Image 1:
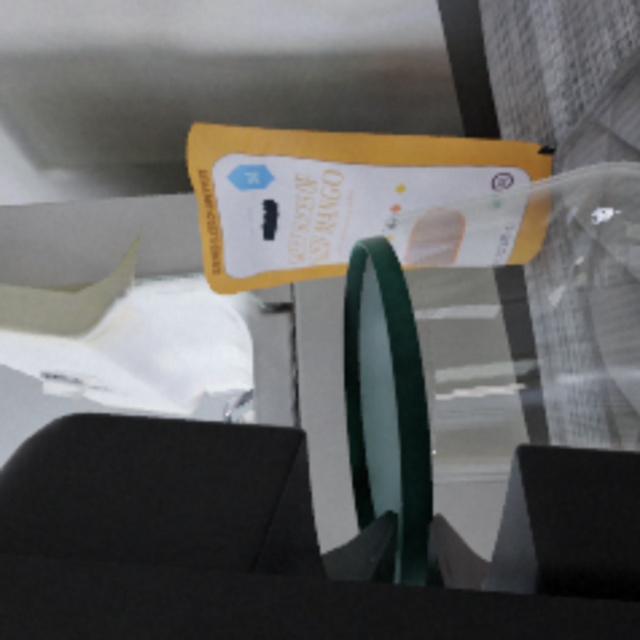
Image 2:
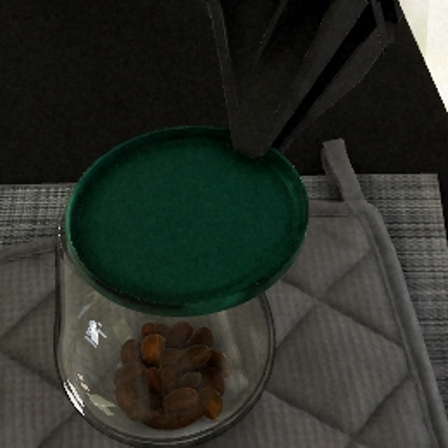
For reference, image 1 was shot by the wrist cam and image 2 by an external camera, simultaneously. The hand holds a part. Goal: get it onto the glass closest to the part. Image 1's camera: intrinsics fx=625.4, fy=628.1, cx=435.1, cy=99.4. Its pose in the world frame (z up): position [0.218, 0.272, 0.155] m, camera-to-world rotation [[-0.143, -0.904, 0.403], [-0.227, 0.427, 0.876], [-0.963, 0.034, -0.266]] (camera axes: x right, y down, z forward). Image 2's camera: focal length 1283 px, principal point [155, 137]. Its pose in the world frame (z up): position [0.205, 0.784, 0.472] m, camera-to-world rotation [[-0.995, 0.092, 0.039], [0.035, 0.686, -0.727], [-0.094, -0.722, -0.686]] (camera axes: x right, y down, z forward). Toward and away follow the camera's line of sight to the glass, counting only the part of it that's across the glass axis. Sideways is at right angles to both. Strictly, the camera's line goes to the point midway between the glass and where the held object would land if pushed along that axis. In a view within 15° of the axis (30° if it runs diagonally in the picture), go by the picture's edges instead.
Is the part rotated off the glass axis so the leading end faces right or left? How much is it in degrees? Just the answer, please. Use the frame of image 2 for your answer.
1.0° right
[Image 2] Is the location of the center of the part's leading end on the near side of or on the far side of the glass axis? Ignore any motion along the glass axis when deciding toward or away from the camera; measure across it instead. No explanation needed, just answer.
near side
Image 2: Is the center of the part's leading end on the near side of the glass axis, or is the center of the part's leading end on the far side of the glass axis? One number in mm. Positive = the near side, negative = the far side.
6.3
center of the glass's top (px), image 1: [399, 341]
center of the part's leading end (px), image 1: [388, 402]
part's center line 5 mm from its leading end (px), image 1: [370, 405]
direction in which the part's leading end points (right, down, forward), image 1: [0.96, -0.01, 0.27]
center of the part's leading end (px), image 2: [185, 220]
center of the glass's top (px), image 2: [146, 220]
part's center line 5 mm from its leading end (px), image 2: [184, 211]
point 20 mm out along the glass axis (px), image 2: [141, 183]
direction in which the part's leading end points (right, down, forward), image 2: [0.11, 0.73, 0.67]
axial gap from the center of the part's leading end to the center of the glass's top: 4.0 mm
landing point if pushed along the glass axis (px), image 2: [186, 228]
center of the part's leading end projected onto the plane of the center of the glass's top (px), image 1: [402, 400]
